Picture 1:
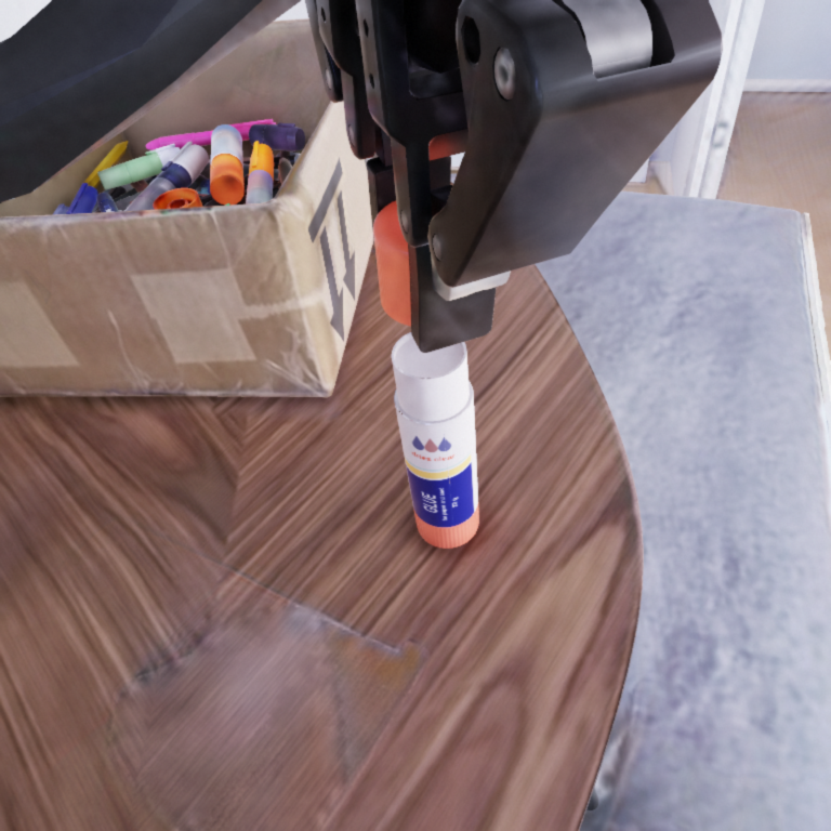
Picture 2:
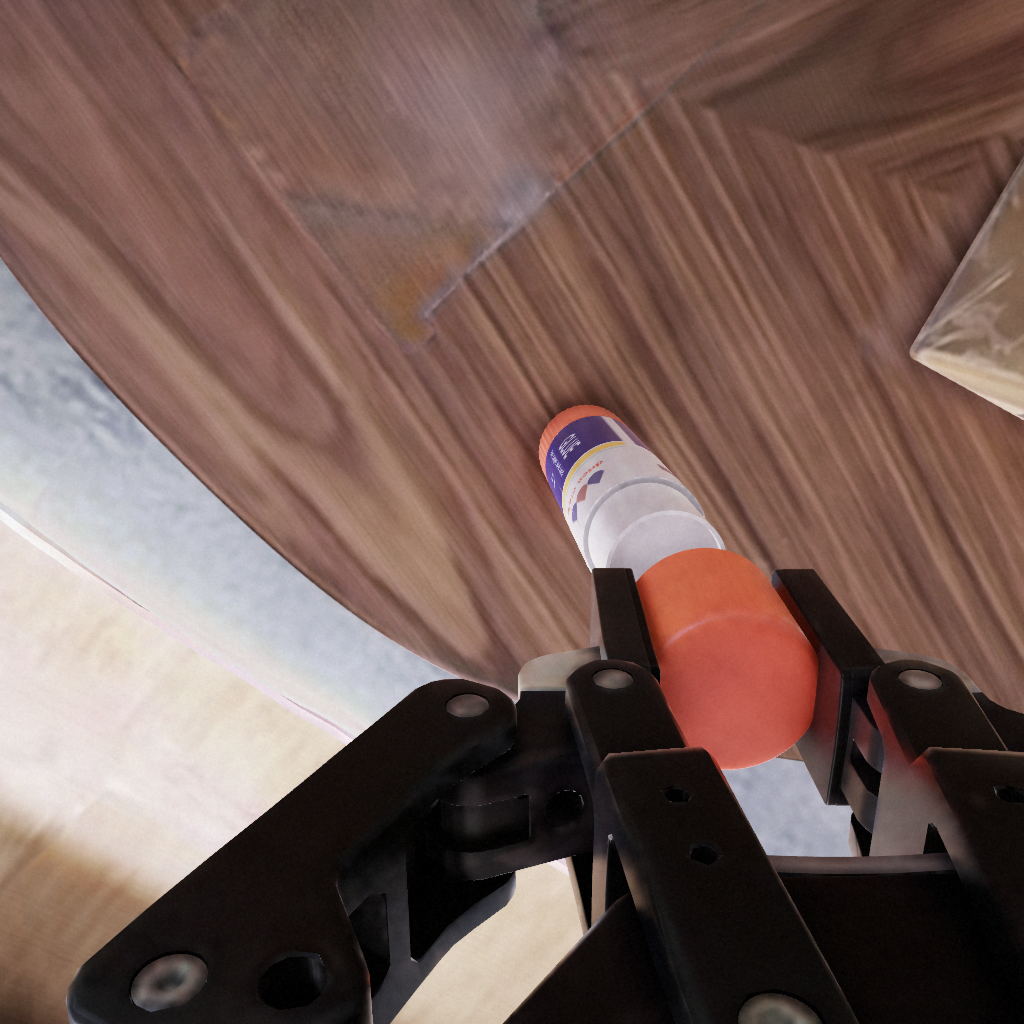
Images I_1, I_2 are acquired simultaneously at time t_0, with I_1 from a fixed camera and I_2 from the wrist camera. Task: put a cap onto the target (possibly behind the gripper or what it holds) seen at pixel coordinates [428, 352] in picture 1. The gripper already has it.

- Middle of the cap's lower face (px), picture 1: [426, 296]
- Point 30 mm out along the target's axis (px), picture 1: [420, 273]
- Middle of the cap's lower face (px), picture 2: [700, 620]
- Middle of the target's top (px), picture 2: [666, 569]
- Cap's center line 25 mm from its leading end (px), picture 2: [733, 693]
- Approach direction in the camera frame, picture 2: [-0.09, -0.29, 0.95]
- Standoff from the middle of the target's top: 21 mm
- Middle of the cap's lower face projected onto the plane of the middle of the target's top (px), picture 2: [669, 576]
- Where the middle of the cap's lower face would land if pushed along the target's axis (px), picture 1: [432, 349]
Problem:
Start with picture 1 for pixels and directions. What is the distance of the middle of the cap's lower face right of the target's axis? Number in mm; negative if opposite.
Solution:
1
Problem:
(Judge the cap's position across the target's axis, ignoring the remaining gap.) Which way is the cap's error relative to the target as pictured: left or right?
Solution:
Right
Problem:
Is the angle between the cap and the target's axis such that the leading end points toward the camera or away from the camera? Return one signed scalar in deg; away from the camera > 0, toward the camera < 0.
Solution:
4
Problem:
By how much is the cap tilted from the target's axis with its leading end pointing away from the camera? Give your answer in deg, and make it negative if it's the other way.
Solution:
4
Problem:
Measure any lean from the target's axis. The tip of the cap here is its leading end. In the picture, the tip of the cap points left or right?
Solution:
left
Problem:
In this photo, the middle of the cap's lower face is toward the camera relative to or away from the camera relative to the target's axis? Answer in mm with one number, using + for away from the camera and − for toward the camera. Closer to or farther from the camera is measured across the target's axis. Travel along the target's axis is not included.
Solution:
1
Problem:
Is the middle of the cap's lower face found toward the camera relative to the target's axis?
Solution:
No
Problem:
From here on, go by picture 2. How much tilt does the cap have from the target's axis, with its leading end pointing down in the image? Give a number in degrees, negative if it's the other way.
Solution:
-1
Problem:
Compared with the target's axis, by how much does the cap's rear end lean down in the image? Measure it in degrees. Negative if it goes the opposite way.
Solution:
1
